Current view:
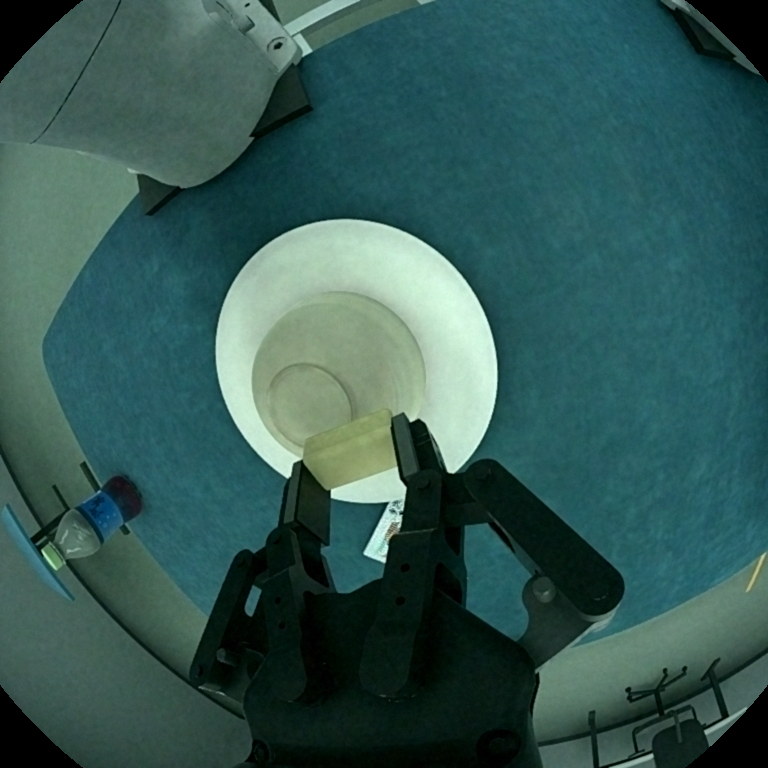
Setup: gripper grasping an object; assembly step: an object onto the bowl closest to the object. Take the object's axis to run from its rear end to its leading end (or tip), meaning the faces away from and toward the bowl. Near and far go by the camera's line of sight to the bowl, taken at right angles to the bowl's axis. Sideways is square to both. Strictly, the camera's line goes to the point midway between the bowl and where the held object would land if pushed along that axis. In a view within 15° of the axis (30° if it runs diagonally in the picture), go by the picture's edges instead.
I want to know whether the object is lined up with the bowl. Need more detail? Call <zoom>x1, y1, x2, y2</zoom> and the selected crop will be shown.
<zoom>210, 250, 570, 610</zoom>
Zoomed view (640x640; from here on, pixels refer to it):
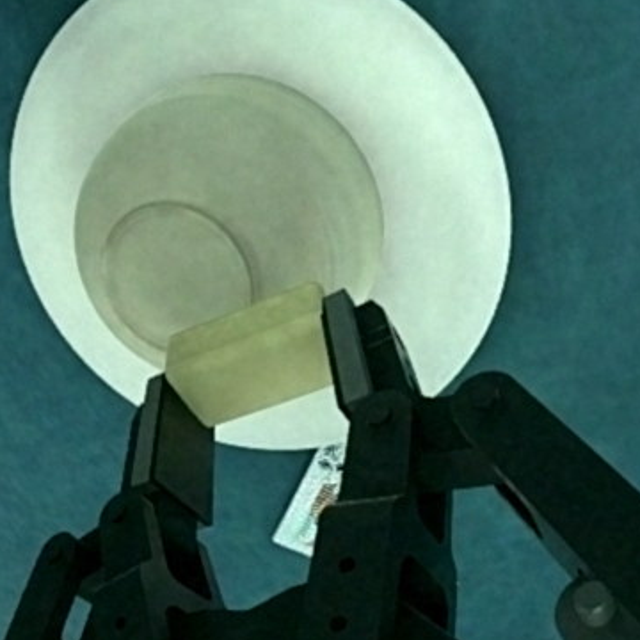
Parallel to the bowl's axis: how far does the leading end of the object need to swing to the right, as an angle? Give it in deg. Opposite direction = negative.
24
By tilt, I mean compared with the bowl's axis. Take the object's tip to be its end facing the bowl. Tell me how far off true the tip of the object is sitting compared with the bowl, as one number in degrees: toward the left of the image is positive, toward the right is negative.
24°
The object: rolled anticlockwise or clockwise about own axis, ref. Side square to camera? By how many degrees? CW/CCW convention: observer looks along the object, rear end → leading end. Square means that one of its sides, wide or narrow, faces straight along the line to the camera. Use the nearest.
anticlockwise, 21°
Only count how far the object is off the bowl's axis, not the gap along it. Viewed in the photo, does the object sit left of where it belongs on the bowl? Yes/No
No
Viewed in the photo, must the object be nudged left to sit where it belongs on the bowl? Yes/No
Yes
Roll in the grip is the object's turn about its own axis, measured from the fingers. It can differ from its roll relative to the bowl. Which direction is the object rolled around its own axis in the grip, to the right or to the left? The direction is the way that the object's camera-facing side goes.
right
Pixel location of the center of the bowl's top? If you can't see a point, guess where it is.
(173, 283)
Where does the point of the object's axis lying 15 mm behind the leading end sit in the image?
(261, 379)
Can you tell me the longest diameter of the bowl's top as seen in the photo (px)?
166 px
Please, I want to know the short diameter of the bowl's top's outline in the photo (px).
137 px
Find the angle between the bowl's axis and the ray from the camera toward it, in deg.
34°
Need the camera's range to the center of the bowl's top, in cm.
18.0 cm
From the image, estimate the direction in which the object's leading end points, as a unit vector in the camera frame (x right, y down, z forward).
[-0.13, -0.56, 0.82]
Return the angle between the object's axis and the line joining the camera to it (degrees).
44°
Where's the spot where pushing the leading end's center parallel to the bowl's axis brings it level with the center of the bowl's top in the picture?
(274, 306)
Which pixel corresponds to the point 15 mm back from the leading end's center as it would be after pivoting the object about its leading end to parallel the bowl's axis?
(239, 366)
